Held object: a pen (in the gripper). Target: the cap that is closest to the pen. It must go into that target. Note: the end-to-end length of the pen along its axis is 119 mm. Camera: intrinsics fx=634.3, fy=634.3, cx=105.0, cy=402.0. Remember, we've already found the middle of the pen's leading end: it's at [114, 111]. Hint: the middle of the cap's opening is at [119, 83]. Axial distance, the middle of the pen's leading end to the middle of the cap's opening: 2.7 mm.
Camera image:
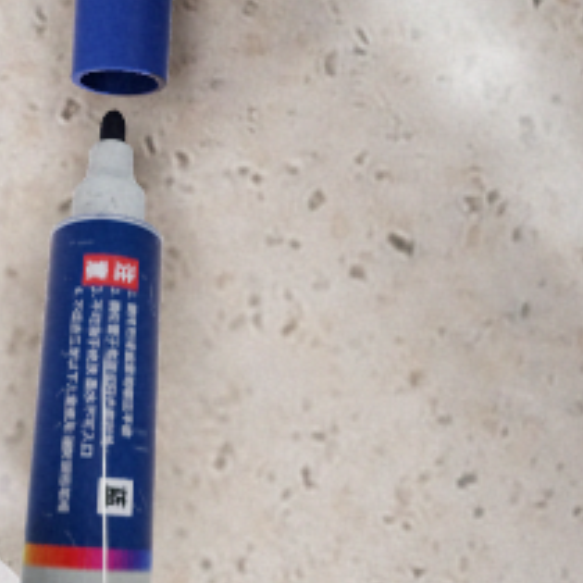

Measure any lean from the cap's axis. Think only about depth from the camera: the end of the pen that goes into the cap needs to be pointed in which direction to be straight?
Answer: Toward the camera

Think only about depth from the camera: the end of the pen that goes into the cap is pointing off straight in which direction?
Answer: Away from the camera

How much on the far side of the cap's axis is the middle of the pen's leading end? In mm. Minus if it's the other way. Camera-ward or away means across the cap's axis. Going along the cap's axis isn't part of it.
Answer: 6

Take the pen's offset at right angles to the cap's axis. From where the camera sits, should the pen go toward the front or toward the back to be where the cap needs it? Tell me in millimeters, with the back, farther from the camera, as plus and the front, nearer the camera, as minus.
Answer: -6 mm

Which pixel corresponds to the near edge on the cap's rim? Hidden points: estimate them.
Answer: [119, 70]

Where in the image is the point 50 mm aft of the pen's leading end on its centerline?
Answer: [97, 396]

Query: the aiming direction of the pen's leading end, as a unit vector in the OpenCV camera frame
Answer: [0.05, -0.98, 0.20]

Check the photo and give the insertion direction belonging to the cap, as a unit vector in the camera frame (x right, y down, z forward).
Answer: [0.06, -0.98, -0.19]

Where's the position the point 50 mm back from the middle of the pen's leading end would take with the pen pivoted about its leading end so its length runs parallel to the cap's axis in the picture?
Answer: [98, 398]

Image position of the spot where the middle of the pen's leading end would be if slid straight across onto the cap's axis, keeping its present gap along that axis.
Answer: [118, 101]

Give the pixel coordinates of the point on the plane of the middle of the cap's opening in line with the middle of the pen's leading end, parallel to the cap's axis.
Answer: [115, 94]
